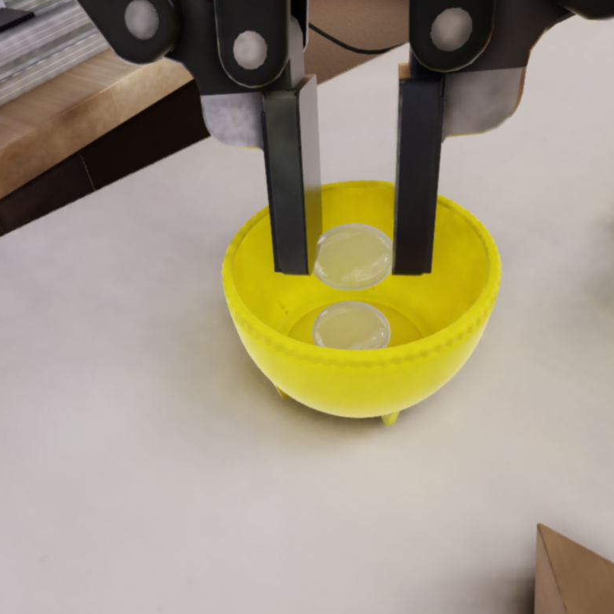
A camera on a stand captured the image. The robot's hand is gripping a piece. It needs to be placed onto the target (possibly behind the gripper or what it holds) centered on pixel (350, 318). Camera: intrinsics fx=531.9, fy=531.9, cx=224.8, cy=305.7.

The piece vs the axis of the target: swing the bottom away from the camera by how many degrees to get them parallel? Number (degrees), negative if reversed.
1.2
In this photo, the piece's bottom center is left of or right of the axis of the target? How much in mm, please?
right, 0.4 mm
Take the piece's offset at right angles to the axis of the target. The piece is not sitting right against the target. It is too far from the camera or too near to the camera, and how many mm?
Too near to the camera, by 1.6 mm.
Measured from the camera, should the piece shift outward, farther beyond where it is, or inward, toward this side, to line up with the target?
Outward
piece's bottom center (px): [351, 264]
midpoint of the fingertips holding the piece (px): [351, 254]
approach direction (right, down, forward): [0.17, 0.69, 0.70]
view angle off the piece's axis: 49.5 degrees
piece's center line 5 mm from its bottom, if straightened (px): [351, 247]
